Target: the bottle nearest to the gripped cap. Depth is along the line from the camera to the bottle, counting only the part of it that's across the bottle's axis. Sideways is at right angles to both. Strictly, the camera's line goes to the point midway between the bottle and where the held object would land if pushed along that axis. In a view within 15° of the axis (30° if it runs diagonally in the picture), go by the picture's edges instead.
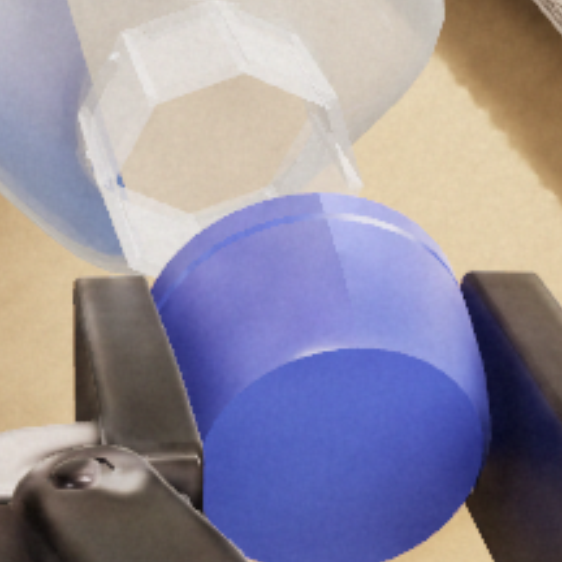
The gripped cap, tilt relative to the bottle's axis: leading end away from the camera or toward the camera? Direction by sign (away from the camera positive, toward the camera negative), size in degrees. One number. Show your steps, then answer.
Leading end at (296, 327)
20 mm back along its center line: (337, 454)
If it were straight, that would be at (347, 440)
The difference has a component of 8.9 px away from the camera
At about 9.28 px/mm, that's 8.9 / 9.28 = 1.0 mm
Its tail end leans asin(1.0 / 20) = 3° that way, so its leading end points toward the camera
Answer: -3
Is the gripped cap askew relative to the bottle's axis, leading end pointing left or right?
right
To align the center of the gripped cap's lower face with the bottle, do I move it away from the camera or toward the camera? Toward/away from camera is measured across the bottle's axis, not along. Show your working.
Leading end at (296, 327), bottle at (231, 183)
Gap along the axis ≈ 5.4 mm
Pushed straight on, it lands at (284, 300)
Its miss has a component of 128.5 px away from the camera
Scale that way ≈ 8.81 px/mm
Offset = 128.5 / 8.81 = 14.6 mm
Answer: toward
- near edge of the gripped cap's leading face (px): (238, 200)
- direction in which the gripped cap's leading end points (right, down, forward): [-0.04, -0.51, 0.86]
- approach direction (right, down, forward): [-0.08, -0.44, 0.89]
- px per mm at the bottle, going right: 10.4
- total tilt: 5°
